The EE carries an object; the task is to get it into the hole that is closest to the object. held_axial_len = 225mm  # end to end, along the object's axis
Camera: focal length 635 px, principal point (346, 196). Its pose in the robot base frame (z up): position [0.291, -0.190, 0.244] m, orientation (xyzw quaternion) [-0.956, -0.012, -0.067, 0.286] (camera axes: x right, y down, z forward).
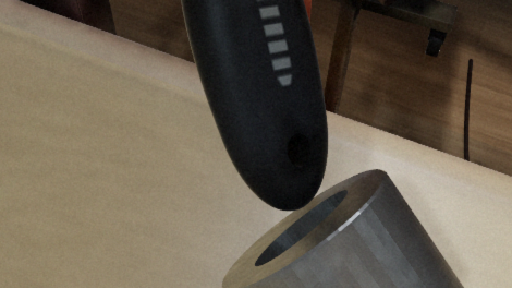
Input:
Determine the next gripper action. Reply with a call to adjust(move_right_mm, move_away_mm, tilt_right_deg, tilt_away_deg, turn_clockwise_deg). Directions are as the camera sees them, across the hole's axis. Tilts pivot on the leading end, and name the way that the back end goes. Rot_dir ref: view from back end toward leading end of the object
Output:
adjust(-1.4, -9.3, -21, 0, 0)

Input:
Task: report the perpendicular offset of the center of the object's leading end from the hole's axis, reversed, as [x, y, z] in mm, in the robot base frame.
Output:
[-0.4, -6.7, 6.6]

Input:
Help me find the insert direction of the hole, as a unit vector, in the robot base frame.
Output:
[0.63, -0.56, -0.53]

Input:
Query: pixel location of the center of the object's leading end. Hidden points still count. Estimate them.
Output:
(297, 209)

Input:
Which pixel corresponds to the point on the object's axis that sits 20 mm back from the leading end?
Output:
(276, 128)

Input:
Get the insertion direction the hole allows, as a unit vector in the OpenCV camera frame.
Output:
[0.56, 0.80, 0.21]

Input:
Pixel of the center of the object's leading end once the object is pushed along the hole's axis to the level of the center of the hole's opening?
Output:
(302, 216)

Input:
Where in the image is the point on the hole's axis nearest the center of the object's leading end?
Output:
(296, 219)

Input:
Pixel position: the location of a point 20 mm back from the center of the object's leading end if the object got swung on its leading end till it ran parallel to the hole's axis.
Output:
(248, 141)
